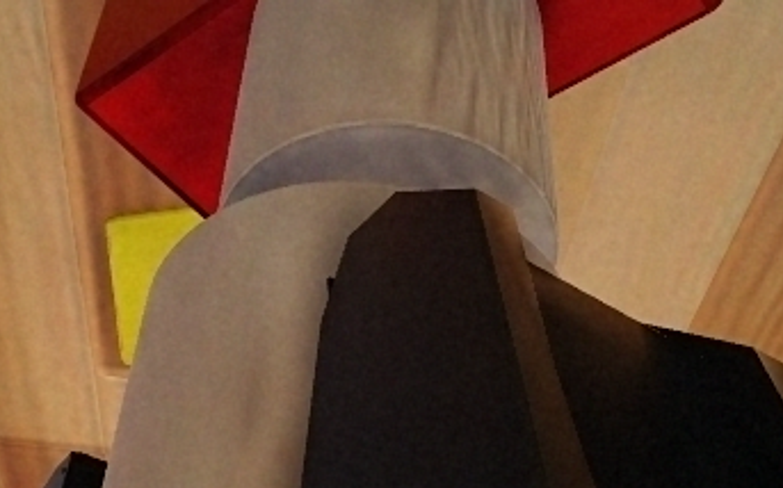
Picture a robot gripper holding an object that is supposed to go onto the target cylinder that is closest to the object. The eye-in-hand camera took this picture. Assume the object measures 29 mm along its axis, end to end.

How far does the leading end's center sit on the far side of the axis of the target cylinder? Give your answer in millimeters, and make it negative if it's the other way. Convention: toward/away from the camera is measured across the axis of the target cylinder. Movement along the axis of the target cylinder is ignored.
-9.9
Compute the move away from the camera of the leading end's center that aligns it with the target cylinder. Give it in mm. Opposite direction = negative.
9.9
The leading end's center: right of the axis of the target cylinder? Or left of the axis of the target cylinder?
Left
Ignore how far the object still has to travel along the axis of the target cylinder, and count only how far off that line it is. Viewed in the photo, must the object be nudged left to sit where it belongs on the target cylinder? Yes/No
No
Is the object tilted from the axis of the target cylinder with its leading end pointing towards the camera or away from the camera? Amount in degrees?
Away, 1 degree
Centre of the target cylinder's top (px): [384, 261]
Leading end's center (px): [358, 338]
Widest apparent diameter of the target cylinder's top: 347 px
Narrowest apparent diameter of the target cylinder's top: 242 px
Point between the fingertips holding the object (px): [361, 419]
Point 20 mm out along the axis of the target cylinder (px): [374, 463]
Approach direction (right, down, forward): [0.08, -0.78, 0.62]
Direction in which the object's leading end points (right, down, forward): [0.09, -0.77, 0.64]
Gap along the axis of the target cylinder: 16.7 mm
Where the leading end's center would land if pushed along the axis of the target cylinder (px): [369, 168]
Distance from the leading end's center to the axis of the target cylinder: 10.0 mm
